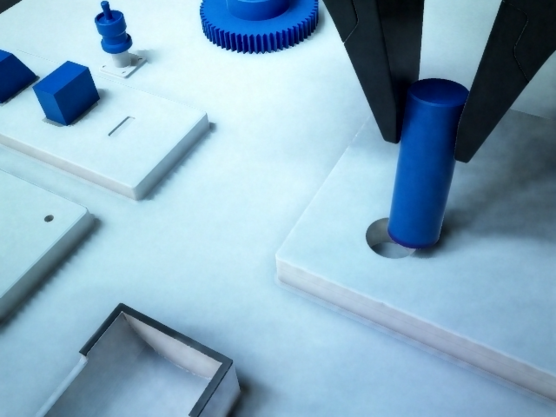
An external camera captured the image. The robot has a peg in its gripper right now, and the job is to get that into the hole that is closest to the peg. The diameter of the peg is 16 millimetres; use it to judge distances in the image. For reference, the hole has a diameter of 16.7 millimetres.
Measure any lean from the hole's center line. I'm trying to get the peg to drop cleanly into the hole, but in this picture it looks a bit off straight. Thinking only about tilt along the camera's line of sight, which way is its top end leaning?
Away from the camera

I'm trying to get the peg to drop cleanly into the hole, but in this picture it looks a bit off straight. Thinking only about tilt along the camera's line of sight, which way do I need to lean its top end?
Toward the camera

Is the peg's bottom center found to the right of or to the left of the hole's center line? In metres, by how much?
Right, 0.0061 m

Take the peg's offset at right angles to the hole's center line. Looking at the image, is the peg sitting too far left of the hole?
No

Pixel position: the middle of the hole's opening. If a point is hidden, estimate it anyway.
[392, 237]

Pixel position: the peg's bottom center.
[412, 232]

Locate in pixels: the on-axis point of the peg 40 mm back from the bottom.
[433, 121]

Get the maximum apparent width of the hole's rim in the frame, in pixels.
53 px

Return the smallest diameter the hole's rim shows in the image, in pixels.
40 px

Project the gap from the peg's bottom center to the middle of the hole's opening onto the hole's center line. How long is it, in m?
0.0035 m

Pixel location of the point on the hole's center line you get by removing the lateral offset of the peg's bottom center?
[393, 230]
